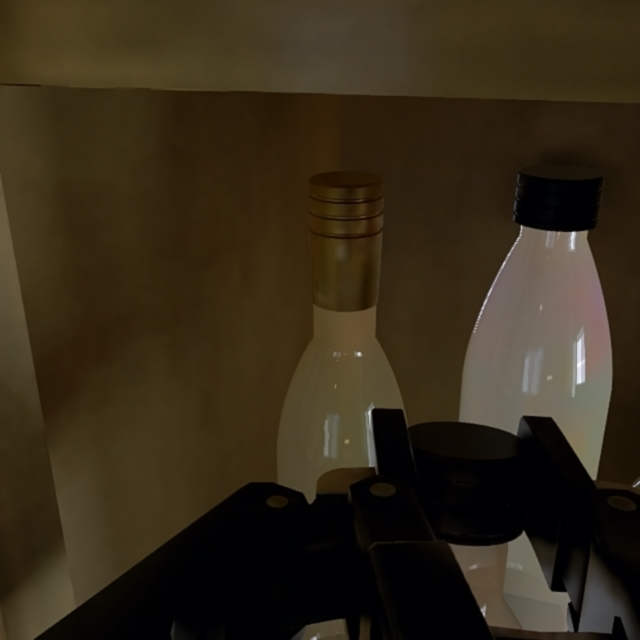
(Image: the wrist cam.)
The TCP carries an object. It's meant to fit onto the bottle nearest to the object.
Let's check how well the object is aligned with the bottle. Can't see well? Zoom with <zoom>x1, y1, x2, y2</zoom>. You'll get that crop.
<zoom>320, 370, 530, 580</zoom>
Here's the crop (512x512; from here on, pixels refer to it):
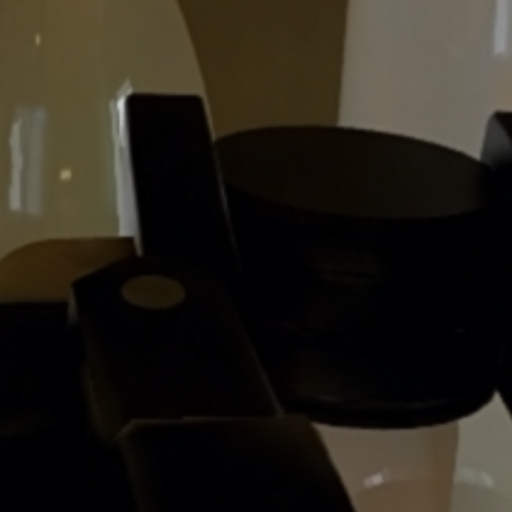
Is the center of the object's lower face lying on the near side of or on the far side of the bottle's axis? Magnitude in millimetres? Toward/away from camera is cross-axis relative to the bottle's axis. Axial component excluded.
0 mm
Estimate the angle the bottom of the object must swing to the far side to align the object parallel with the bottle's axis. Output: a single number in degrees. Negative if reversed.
14.3
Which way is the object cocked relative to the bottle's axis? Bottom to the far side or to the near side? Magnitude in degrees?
near side, 14.3°
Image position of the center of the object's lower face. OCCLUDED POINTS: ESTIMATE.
(336, 360)
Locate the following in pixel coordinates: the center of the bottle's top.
(325, 410)
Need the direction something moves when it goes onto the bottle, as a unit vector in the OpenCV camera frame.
[0.00, 0.92, 0.38]
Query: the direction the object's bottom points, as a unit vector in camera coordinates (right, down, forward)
[-0.04, 0.99, 0.14]
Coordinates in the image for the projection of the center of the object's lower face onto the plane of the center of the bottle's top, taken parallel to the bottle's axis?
(332, 408)
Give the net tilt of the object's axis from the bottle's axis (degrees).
14.3°
